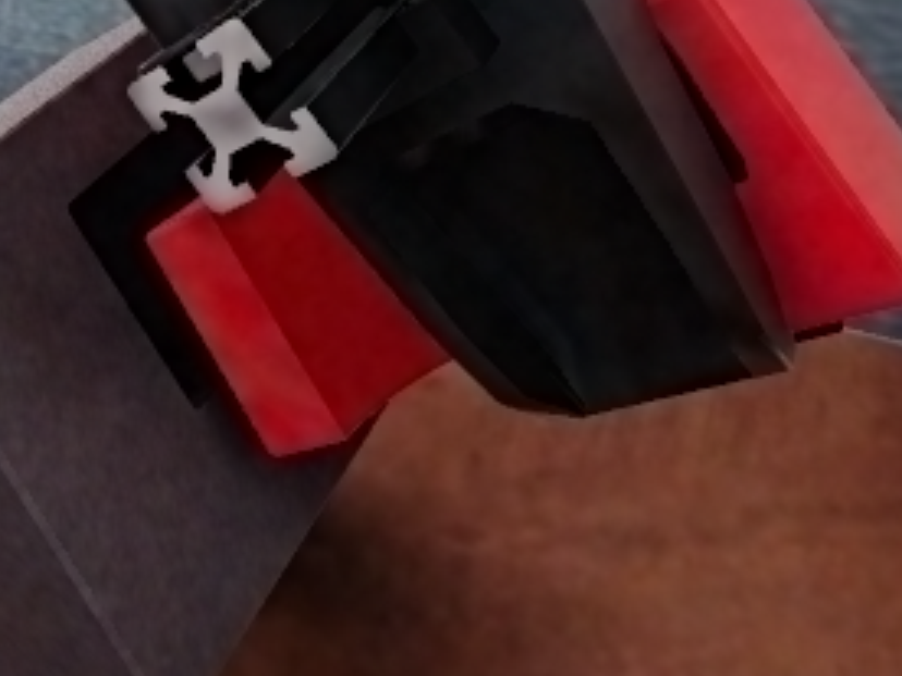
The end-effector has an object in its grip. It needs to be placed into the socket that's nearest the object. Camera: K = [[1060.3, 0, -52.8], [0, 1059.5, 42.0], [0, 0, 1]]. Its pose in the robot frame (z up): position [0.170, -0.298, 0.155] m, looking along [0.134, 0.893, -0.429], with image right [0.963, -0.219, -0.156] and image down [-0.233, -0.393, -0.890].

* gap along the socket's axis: 6 mm
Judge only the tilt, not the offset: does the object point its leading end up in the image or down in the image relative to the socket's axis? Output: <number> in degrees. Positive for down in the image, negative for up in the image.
6
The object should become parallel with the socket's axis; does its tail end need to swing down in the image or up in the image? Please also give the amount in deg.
6° down
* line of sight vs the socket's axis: 47°
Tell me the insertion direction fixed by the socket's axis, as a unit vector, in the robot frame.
[-0.49, 0.67, -0.56]
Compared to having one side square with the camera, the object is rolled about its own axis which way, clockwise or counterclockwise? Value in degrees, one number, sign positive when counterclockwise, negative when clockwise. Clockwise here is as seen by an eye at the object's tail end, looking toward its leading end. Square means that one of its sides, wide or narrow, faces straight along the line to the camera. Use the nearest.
12
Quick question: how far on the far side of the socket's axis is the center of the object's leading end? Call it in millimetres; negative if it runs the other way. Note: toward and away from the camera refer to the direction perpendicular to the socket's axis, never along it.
2
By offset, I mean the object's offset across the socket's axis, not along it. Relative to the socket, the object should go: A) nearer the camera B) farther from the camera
A
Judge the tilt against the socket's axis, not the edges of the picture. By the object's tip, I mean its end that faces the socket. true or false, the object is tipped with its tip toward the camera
true
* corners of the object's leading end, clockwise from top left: (139, 237), (255, 156), (371, 343), (270, 461)
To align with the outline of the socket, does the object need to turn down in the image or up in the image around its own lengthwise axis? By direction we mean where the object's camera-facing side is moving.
down
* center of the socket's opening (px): (195, 242)
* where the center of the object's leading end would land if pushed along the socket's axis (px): (227, 301)
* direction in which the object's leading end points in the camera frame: [-0.57, 0.46, 0.69]
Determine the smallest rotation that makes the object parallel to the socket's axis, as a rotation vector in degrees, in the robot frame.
[5, -1, -6]
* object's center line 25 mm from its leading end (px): (446, 223)
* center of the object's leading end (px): (262, 293)
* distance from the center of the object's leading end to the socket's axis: 8 mm
